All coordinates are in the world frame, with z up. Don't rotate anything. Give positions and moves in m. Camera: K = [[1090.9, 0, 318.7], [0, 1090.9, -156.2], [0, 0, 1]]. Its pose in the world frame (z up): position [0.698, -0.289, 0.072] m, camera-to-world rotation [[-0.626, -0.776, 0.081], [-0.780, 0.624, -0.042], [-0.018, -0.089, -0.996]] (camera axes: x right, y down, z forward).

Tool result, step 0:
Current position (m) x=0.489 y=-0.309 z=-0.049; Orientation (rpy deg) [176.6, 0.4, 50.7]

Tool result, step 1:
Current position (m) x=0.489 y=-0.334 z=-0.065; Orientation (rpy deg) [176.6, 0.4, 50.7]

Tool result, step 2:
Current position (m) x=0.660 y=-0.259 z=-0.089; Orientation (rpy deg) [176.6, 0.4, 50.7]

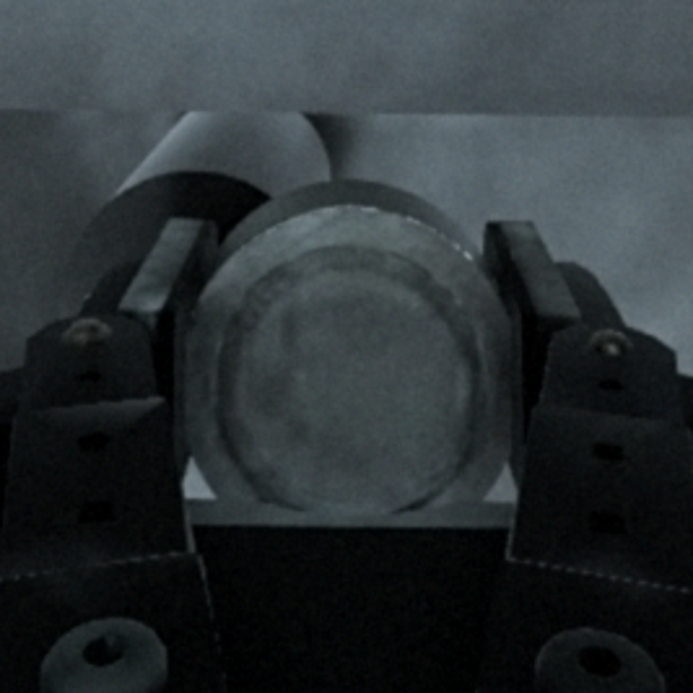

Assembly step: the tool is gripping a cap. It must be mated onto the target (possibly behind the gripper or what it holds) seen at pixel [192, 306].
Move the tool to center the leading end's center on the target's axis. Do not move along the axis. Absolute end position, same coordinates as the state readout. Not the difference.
x=0.671 y=-0.238 z=-0.089

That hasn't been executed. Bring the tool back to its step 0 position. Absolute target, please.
x=0.489 y=-0.309 z=-0.049

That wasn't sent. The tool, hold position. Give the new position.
x=0.660 y=-0.259 z=-0.089

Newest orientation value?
[176.6, 0.4, 50.7]
